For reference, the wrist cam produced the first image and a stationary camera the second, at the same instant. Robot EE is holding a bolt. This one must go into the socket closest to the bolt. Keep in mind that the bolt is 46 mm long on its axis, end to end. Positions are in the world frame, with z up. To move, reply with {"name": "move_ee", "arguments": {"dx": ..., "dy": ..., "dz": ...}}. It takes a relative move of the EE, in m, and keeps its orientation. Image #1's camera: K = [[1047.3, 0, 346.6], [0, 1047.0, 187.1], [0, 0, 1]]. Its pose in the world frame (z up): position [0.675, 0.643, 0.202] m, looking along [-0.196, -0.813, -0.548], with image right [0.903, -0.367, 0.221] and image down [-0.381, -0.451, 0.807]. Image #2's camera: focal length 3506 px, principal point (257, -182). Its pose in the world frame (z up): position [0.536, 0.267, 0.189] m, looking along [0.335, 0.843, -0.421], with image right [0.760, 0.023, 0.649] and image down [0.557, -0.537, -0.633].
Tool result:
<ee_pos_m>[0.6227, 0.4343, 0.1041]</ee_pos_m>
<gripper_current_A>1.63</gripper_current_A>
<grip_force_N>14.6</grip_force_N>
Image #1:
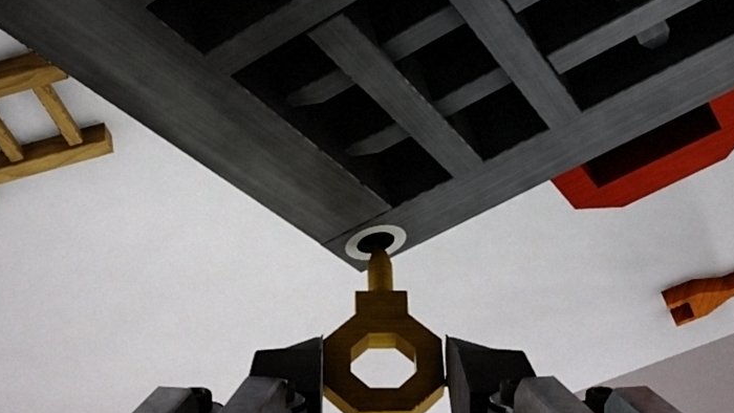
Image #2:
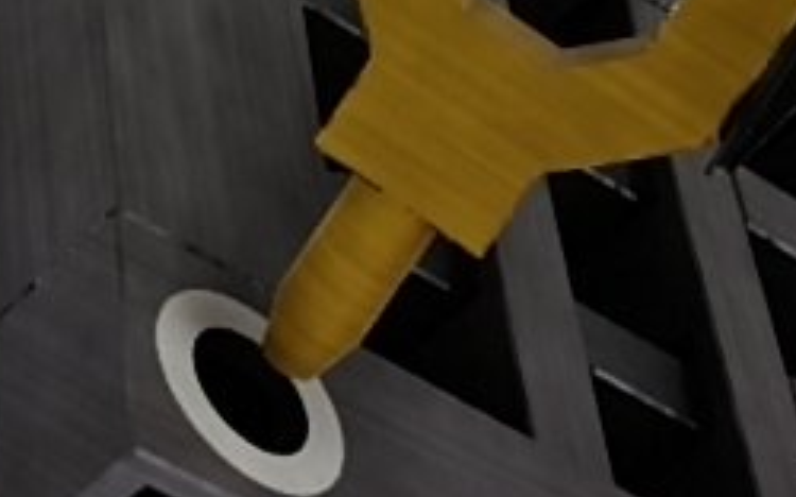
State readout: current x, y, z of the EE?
[0.6227, 0.4343, 0.1041]
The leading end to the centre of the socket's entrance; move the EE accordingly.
{"name": "move_ee", "arguments": {"dx": -0.0002, "dy": 0.0000, "dz": -0.0030}}
